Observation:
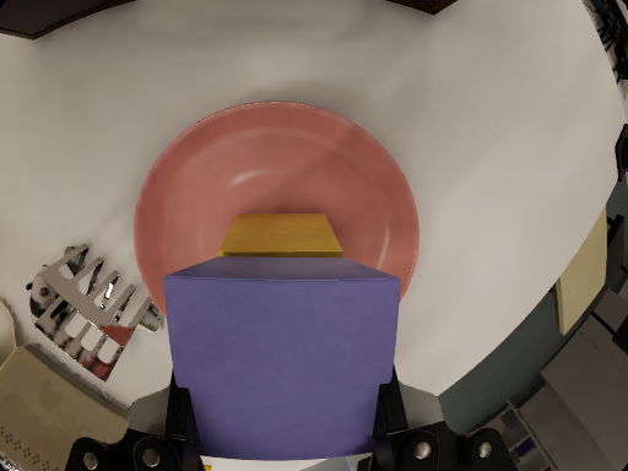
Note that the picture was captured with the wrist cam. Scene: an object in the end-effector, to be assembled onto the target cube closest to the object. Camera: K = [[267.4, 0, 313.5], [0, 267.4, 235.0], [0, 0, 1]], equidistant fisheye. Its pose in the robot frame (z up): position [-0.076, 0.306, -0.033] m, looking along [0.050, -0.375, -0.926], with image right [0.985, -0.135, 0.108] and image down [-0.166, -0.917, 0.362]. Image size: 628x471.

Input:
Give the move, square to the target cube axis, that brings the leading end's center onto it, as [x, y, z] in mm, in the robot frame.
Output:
[-0.5, -0.7, 0.0]

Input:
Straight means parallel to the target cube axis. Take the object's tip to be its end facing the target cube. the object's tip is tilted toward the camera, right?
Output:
no

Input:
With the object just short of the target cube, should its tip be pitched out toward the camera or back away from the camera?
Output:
Out toward the camera

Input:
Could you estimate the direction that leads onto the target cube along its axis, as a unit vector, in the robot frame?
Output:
[0.00, 0.00, -1.00]

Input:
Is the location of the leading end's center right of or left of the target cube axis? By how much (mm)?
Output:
0 mm

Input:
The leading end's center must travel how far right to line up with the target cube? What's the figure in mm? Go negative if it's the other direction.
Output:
0

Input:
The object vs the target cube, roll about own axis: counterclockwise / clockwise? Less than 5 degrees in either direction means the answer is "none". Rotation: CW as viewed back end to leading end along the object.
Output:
none
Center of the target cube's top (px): (281, 304)
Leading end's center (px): (282, 319)
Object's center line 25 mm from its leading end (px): (282, 339)
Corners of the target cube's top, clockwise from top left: (216, 251), (343, 250), (334, 344), (231, 346)
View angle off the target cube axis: 36 degrees
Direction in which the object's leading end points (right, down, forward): [-0.12, 0.00, 0.99]
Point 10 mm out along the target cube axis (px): (281, 317)
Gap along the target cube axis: 13 mm
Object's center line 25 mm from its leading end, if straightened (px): (282, 358)
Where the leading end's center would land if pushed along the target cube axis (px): (281, 303)
